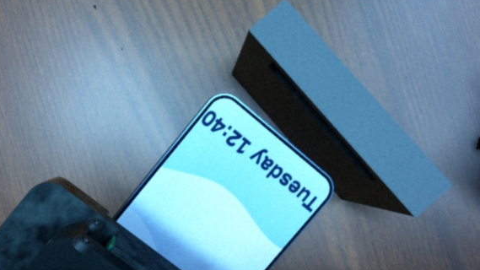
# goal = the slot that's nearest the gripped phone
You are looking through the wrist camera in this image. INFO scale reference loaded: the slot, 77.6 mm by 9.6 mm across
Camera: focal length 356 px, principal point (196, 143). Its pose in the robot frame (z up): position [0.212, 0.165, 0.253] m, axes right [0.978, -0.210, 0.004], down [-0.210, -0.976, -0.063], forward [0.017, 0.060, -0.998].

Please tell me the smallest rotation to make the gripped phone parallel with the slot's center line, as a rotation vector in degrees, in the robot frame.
[-3, 6, -9]

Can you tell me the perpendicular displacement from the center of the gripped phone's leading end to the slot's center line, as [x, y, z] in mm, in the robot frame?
[4.0, -7.4, -8.1]

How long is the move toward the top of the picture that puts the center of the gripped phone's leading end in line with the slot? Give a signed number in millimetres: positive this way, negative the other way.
-7

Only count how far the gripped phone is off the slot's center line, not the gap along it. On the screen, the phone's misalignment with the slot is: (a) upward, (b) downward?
(a) upward

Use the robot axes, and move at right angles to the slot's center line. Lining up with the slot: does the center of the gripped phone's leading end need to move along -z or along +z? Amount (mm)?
-z, 8 mm

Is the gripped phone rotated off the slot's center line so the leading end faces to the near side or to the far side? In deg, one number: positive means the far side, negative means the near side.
-8

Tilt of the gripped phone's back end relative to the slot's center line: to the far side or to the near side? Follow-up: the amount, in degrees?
Far side, 8°

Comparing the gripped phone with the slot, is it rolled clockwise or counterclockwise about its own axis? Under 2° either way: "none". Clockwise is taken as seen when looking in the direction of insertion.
Clockwise

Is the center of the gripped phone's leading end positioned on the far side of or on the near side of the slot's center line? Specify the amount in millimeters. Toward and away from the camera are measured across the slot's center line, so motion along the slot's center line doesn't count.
Near side, 9 mm

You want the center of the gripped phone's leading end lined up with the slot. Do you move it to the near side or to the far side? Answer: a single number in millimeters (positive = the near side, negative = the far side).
-9

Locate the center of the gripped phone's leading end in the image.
(281, 135)

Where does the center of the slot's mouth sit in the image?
(320, 121)

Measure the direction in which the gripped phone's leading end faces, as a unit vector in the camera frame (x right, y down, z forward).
[0.64, -0.77, -0.06]

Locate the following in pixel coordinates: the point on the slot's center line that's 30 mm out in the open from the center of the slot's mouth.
(276, 160)

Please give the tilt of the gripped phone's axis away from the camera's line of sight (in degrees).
84°

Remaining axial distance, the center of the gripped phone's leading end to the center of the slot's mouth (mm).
22 mm

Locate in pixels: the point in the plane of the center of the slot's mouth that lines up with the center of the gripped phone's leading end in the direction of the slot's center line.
(315, 106)

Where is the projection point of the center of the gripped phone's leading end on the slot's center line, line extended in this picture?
(288, 149)
